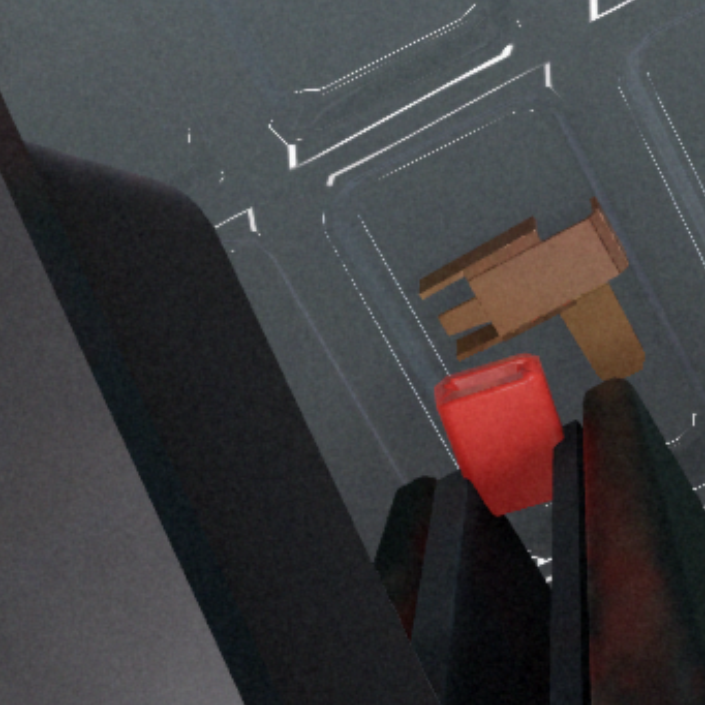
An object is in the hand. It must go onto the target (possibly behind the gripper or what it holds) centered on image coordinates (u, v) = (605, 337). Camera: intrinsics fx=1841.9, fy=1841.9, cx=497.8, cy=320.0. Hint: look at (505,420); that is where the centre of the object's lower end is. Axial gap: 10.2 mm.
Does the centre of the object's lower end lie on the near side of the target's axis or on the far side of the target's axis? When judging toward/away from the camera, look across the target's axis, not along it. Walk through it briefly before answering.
Leading end at (505,420), target at (605,337)
Gap along the axis ≈ 10.2 mm
Pushed straight on, it lands at (500,369)
Its miss has a component of 14.5 px to the far side
Scale that way ≈ 11.56 px/mm
Offset = 14.5 / 11.56 = 1.3 mm
So: far side

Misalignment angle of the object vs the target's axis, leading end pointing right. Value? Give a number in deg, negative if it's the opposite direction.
-2

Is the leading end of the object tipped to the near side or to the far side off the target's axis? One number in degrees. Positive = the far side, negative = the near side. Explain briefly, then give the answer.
If it were straight, the object would be seen about 24° from end-on
It's seen about 35° from end-on
Its tail end leans 35 - 24 = 11° to the far side, so its leading end points to the near side
So: -11

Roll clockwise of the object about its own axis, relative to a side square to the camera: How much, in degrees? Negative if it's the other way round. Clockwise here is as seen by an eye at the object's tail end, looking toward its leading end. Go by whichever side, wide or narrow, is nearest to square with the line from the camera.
-9

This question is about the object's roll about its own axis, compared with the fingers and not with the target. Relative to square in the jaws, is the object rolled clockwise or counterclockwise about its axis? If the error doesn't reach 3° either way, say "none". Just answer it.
clockwise

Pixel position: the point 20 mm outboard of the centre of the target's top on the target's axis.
(630,442)
